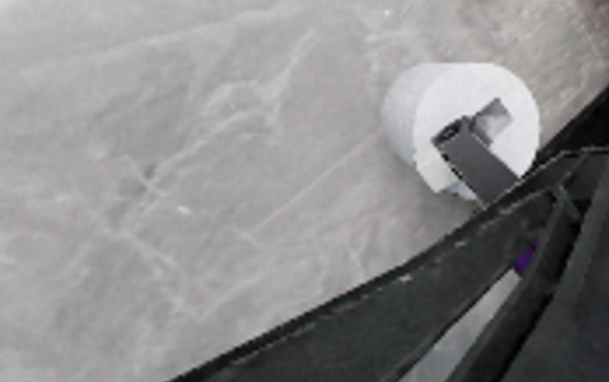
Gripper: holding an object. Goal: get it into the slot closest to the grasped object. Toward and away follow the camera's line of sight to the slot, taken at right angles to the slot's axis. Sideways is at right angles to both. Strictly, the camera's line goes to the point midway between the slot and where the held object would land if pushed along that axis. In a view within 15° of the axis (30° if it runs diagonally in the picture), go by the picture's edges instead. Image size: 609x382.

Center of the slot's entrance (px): (480, 130)
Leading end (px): (447, 143)
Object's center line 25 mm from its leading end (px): (466, 166)
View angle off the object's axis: 18°
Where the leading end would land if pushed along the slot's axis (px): (445, 142)
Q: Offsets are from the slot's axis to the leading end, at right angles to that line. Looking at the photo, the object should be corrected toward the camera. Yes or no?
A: No
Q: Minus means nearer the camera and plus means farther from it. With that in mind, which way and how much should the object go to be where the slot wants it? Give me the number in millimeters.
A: +10 mm
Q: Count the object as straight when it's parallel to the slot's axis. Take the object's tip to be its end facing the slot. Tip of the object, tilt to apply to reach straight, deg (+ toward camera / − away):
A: 5°
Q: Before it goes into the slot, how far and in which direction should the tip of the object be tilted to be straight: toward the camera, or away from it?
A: 5° toward the camera
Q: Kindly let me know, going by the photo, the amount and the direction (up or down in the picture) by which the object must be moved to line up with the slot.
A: Up, 8 mm
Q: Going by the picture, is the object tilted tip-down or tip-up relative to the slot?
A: tip-up
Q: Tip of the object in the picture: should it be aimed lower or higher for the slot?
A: lower
